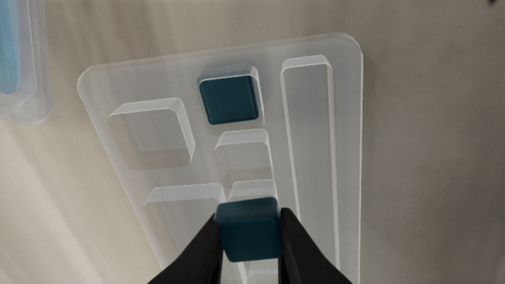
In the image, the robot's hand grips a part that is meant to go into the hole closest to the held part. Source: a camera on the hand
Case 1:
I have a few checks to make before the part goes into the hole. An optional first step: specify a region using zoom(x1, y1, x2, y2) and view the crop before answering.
zoom(200, 120, 350, 270)
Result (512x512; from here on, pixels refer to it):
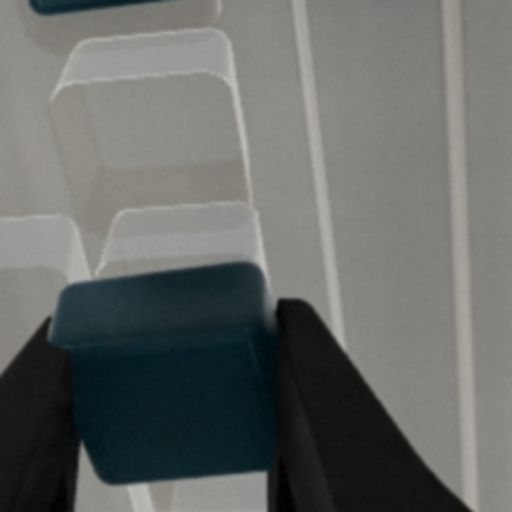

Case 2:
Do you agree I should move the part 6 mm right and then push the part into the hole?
No. That move goes the wrong way. Twist the part 4.2° clockwise, as seen from its tail end. Shift the part 6 mm left. Then guide it straight in.

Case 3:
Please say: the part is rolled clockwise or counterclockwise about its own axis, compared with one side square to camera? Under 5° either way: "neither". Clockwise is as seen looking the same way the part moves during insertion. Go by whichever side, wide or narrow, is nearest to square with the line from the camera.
Counterclockwise

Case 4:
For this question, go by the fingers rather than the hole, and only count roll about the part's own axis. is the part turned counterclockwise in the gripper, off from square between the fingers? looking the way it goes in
yes

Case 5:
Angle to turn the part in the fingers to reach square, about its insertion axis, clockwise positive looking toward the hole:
+15.0°
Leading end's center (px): (180, 337)
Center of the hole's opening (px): (152, 159)
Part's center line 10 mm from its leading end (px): (173, 417)
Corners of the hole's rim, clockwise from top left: (42, 87), (231, 70), (255, 226), (81, 238)
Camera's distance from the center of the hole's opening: 13.8 cm
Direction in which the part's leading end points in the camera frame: [0.06, -0.54, 0.84]
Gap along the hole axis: 29 mm
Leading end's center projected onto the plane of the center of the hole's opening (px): (199, 163)
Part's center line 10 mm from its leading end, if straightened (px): (172, 417)
